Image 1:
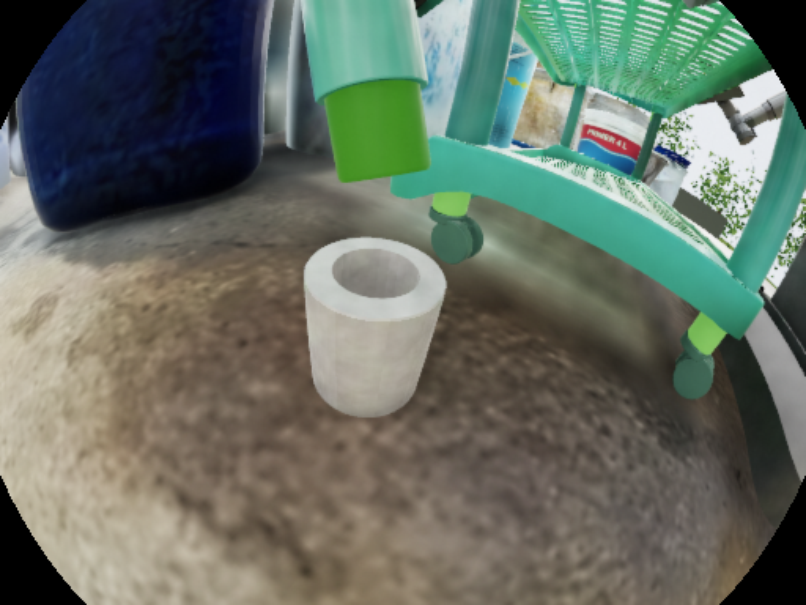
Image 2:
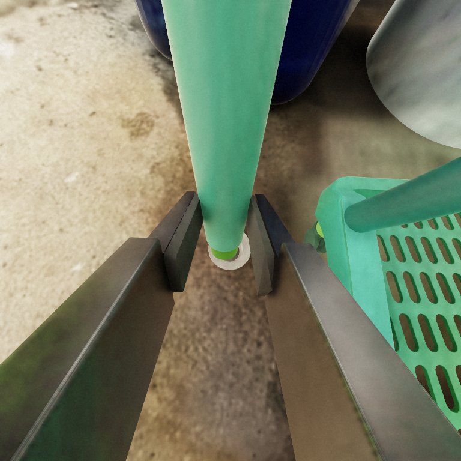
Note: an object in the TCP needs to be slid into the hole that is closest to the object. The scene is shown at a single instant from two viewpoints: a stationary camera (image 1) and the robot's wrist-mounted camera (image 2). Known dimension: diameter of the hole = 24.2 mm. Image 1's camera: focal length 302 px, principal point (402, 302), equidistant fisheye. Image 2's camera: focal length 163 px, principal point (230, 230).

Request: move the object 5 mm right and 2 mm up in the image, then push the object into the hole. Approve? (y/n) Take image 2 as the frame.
No. Swing the object's top 20 degrees down in the image, pivoting on its bottom. Then make that move, and guide it straight in.
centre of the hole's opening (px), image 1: (376, 270)
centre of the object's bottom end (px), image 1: (385, 174)
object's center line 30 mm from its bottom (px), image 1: (364, 43)
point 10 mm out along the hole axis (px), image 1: (380, 238)
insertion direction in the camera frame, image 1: [-0.15, 0.77, 0.62]
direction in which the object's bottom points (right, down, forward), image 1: [0.14, 0.87, 0.47]
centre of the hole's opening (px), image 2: (229, 248)
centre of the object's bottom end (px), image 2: (224, 247)
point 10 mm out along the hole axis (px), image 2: (230, 246)
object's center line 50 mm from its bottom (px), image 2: (224, 202)
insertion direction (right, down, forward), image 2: [-0.04, 0.20, 0.98]
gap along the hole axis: 28 mm
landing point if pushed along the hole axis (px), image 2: (224, 250)
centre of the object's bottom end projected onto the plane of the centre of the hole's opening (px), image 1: (371, 281)
